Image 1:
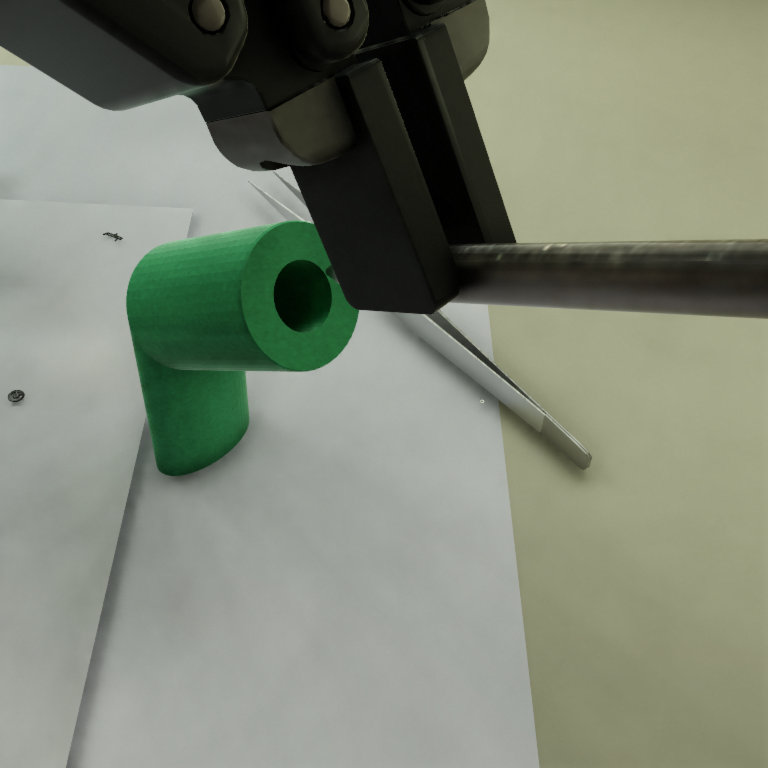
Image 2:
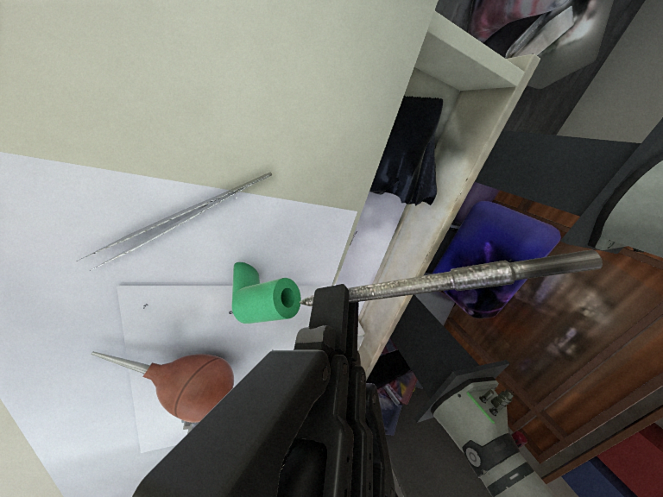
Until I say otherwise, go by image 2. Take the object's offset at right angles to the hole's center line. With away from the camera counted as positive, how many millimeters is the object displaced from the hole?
-2.0 mm
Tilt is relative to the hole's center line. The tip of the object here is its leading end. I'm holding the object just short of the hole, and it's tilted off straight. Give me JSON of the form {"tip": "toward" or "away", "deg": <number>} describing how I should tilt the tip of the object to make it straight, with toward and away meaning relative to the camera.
{"tip": "away", "deg": 5}
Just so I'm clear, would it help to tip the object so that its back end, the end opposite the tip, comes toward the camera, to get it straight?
Yes
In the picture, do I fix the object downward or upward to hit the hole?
Fix it upward in the picture.
